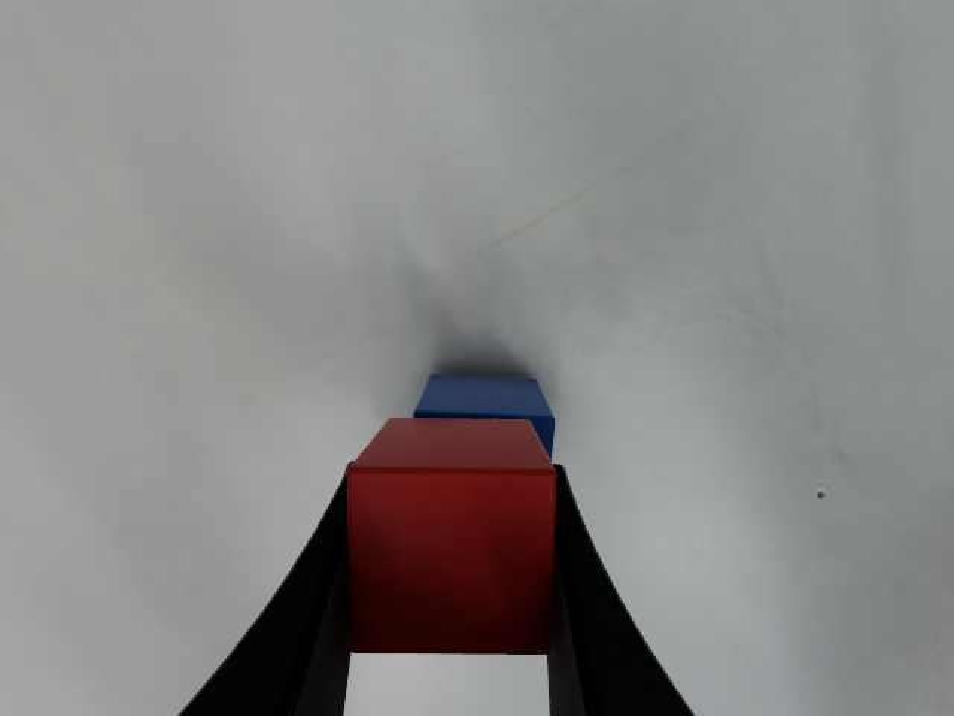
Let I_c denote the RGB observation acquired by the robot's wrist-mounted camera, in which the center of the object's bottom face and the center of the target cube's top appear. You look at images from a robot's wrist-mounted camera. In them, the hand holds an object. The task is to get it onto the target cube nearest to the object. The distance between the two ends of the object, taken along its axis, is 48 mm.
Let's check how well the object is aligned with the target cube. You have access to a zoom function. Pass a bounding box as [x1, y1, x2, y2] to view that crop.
[250, 290, 630, 670]
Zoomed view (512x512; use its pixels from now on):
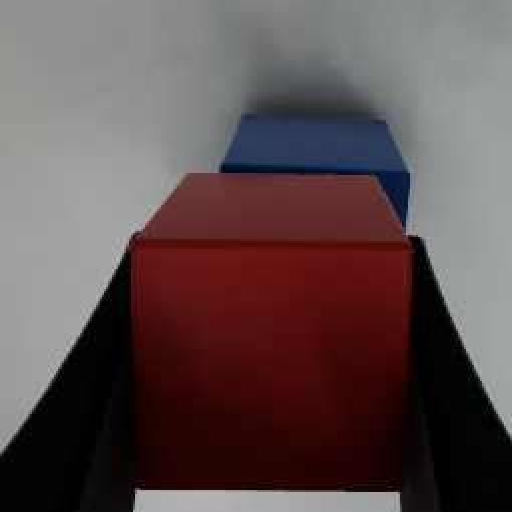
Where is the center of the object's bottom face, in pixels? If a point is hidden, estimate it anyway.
[280, 260]
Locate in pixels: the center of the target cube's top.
[310, 256]
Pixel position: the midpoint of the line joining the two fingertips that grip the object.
[277, 253]
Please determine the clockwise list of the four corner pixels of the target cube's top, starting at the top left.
[218, 163], [412, 172], [396, 342], [215, 333]
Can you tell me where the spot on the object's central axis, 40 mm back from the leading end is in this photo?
[272, 345]
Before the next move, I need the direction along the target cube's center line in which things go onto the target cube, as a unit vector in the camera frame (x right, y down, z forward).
[0.01, -0.23, 0.97]
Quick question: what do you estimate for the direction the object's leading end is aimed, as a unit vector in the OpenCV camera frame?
[-0.01, -0.11, 0.99]
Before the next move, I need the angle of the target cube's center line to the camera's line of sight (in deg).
29°
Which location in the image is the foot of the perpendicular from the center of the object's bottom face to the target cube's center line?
[310, 263]
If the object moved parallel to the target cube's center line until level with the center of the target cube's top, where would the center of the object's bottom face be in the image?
[280, 254]
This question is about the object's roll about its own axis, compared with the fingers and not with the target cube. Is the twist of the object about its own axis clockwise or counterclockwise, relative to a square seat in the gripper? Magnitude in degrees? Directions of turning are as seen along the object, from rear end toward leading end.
counterclockwise, 1°
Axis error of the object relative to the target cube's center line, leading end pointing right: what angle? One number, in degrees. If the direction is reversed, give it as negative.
-1
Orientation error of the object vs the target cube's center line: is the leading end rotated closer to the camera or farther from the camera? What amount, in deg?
farther, 7°
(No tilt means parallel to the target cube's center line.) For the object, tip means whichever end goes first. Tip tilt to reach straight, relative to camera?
7° toward the camera.
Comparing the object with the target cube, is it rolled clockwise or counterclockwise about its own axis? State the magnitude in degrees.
counterclockwise, 2°
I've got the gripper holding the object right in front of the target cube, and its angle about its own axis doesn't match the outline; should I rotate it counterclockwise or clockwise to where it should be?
Rotate it 2° clockwise.
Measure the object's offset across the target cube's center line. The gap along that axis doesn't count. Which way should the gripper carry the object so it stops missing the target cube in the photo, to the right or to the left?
It should carry it to the right.
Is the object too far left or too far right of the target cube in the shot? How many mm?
Left, 7.8 mm
